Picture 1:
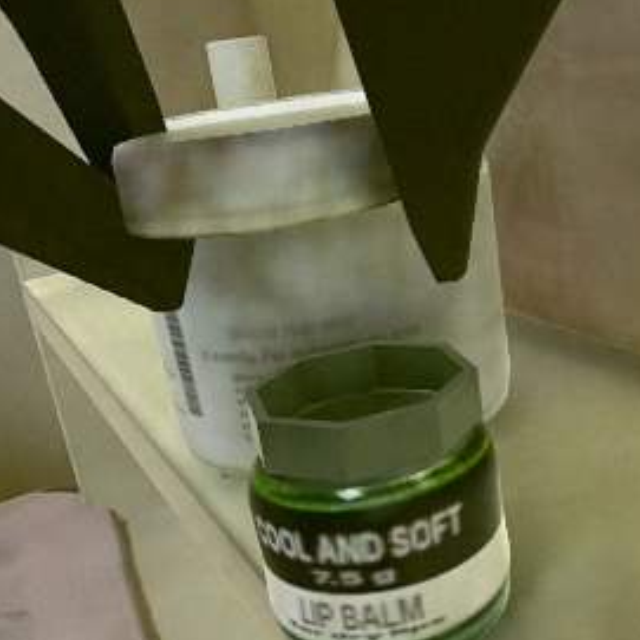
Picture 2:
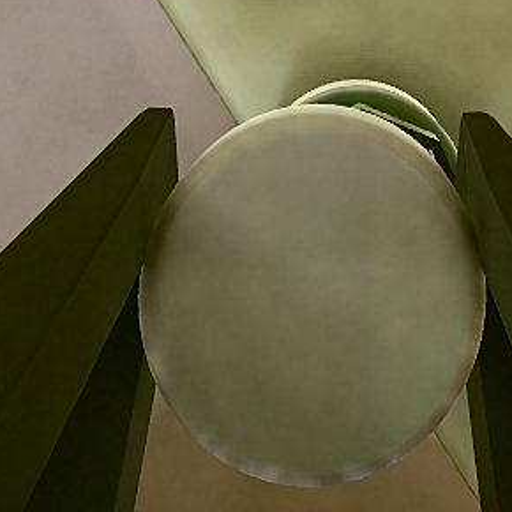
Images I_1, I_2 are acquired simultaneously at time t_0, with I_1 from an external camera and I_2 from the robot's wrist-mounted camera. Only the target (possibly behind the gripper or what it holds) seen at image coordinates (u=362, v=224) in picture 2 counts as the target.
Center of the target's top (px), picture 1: (359, 379)
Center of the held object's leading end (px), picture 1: (281, 205)
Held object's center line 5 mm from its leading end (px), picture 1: (272, 160)
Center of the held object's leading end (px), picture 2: (315, 271)
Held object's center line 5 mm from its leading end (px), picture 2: (313, 285)
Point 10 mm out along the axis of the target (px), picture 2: (365, 246)
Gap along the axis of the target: 21.1 mm
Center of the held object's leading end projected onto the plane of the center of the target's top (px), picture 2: (317, 222)
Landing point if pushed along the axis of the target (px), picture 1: (313, 382)

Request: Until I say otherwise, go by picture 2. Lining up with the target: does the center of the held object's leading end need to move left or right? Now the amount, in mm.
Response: Right, 5.5 mm

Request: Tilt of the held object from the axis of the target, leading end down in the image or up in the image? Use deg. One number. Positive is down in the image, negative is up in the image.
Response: +1
